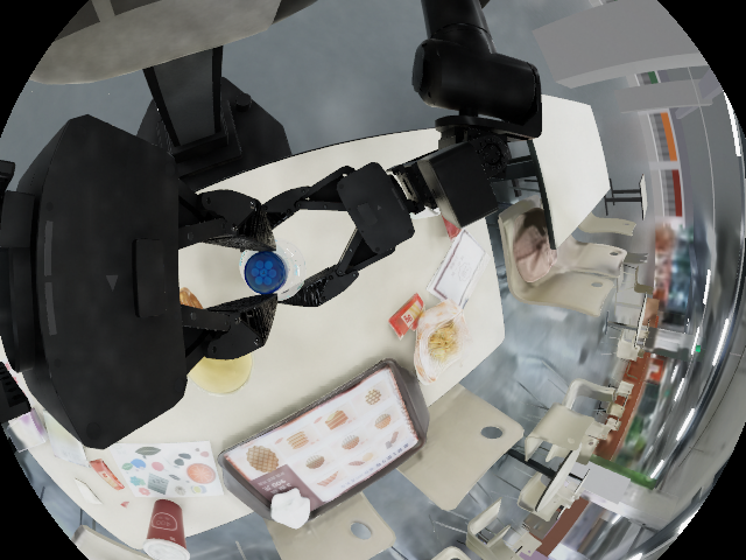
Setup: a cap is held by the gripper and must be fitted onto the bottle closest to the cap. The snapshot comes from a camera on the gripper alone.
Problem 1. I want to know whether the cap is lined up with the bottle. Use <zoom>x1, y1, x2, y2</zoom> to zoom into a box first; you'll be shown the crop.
<zoom>210, 220, 330, 340</zoom>
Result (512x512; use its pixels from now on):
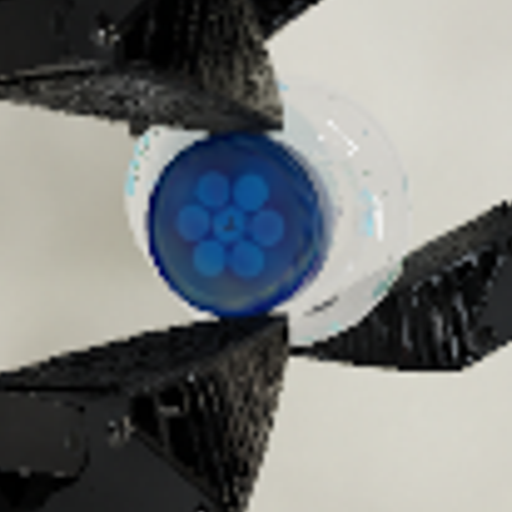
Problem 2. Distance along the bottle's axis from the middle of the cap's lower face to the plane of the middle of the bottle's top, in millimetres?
Unclear from nearly end-on: about 0 to 23 mm. A look from the side would help.
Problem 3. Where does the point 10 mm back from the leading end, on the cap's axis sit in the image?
(237, 224)
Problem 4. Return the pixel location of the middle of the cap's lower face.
(248, 223)
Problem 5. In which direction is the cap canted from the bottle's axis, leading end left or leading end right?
right
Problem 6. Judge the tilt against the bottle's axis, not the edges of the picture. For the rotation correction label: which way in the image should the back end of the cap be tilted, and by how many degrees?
Right, 18°
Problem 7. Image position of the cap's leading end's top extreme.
(248, 134)
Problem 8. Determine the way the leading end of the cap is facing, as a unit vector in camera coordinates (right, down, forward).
[-0.19, -0.04, 0.98]
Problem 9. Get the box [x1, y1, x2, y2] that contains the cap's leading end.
[165, 134, 334, 312]
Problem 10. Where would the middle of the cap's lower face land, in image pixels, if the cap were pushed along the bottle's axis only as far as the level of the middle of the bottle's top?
(240, 219)
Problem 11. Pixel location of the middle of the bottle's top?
(308, 220)
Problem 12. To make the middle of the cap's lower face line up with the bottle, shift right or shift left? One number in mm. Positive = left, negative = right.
-13
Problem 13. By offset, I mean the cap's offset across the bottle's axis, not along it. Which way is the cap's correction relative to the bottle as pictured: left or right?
Right
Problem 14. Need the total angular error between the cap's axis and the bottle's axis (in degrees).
18
